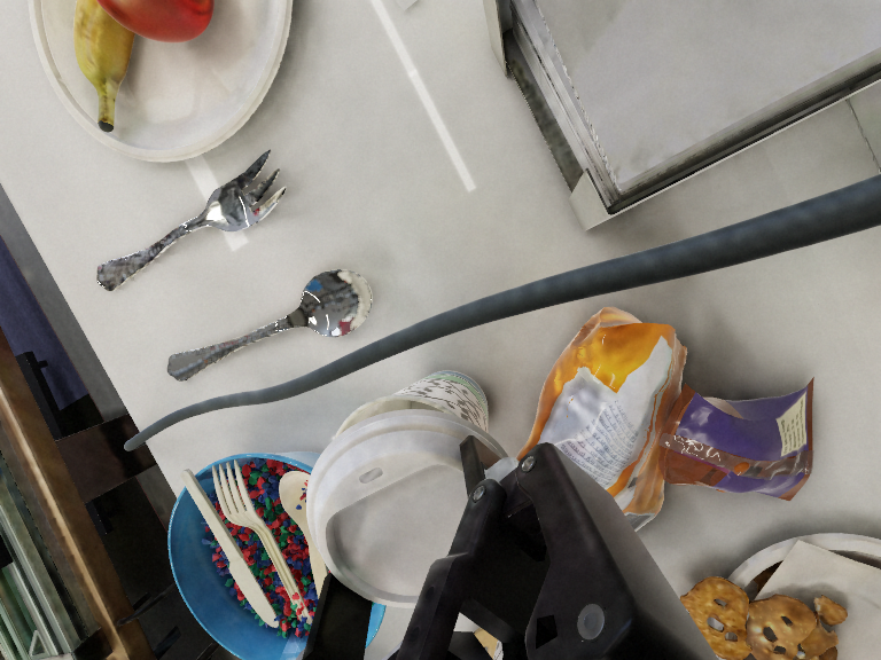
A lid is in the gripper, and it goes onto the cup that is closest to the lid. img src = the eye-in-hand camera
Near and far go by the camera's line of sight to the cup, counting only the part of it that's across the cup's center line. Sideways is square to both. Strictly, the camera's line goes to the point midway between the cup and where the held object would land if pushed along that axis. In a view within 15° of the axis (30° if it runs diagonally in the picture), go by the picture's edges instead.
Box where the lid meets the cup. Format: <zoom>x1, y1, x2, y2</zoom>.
<zoom>280, 290, 650, 660</zoom>
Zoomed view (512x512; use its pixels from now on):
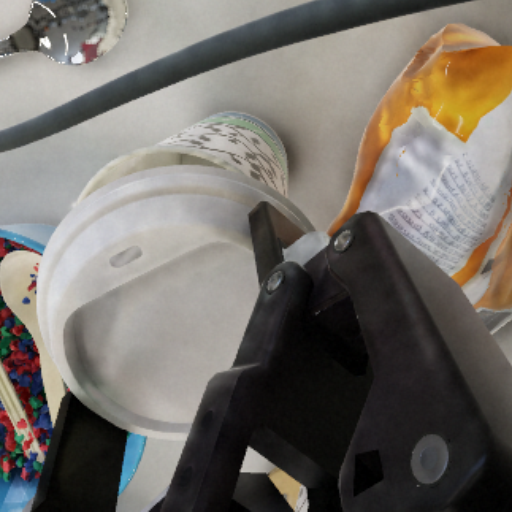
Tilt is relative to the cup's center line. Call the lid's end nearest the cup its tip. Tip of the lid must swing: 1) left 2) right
2
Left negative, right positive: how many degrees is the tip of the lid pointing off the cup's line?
-16°
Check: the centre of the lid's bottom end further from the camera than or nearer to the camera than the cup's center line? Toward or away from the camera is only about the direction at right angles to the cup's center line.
Nearer
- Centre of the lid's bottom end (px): (186, 298)
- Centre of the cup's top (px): (174, 258)
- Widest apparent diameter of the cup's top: 233 px
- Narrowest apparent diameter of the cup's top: 206 px
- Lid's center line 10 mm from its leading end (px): (185, 321)
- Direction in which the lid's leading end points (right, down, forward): [-0.04, -0.30, 0.95]
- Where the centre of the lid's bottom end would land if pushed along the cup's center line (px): (214, 240)
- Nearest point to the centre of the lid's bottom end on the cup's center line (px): (138, 318)
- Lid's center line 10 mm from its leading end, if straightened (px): (176, 316)
